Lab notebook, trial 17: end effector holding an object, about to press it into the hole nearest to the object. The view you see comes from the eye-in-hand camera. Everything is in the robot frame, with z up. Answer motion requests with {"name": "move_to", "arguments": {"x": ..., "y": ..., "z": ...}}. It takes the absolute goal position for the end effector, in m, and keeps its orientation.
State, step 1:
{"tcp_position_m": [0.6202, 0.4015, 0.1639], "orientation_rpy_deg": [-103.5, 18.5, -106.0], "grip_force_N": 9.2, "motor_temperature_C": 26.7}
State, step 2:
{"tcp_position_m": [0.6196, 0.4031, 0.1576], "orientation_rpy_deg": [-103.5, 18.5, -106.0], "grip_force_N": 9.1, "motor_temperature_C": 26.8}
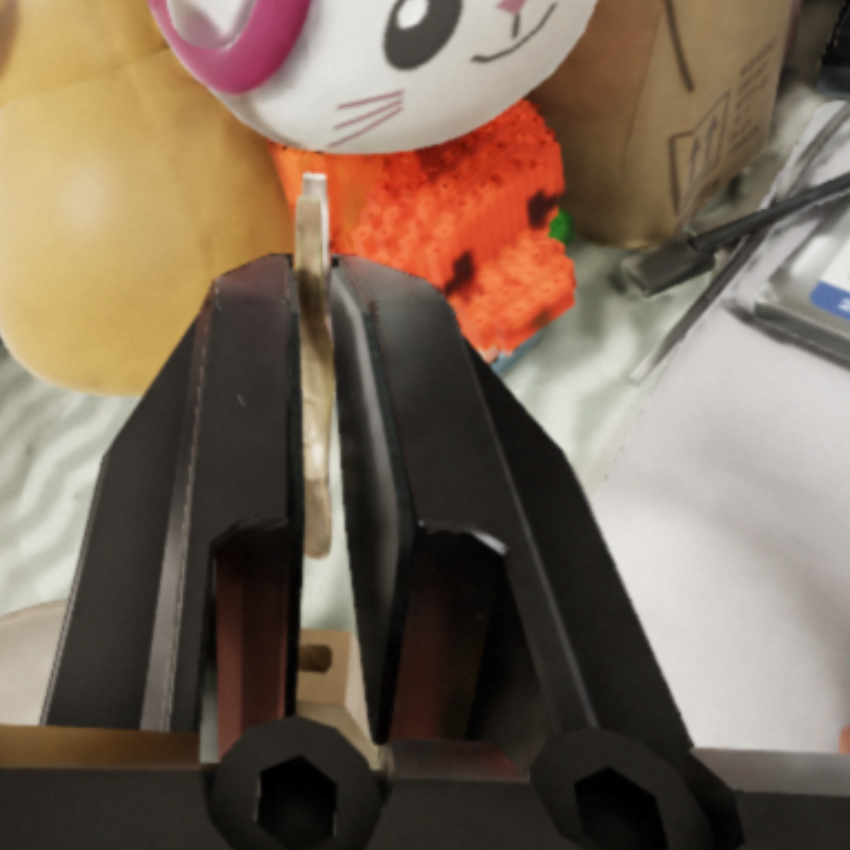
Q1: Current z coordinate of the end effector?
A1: 0.1576

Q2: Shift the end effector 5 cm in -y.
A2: {"name": "move_to", "arguments": {"x": 0.6196, "y": 0.3531, "z": 0.1576}}

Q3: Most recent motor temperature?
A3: 26.8 C

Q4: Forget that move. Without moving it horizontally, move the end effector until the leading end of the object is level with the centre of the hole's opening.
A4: {"name": "move_to", "arguments": {"x": 0.6196, "y": 0.4031, "z": 0.1290}}
